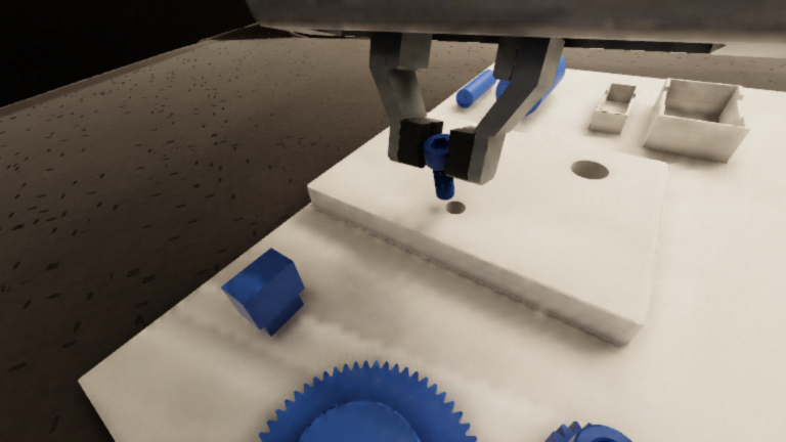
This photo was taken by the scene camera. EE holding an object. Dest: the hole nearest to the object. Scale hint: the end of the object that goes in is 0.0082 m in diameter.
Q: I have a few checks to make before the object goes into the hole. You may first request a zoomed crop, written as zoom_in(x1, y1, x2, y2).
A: zoom_in(390, 110, 510, 230)
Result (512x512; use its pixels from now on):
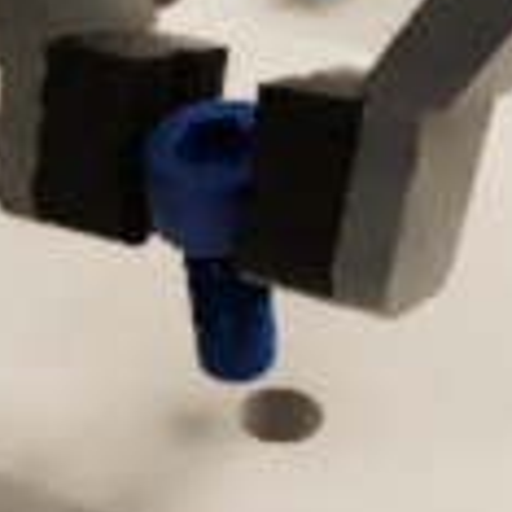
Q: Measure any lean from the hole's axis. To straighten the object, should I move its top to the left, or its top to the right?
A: Top to the right
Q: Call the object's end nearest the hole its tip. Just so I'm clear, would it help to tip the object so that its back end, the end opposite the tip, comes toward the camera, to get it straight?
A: No
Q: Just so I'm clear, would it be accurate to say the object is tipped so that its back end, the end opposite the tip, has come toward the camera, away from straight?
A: Yes
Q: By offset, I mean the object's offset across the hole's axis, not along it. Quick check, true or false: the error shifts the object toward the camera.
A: False
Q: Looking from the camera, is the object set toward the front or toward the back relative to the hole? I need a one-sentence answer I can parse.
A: It is set toward the back.
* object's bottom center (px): (237, 357)
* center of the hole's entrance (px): (279, 414)
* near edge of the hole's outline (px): (278, 442)
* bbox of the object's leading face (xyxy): [198, 329, 277, 386]
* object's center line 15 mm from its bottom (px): (225, 252)
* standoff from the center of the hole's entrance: 5.5 mm
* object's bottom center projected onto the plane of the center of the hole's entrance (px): (236, 398)
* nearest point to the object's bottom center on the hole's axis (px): (281, 373)
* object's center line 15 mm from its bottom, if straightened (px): (243, 235)
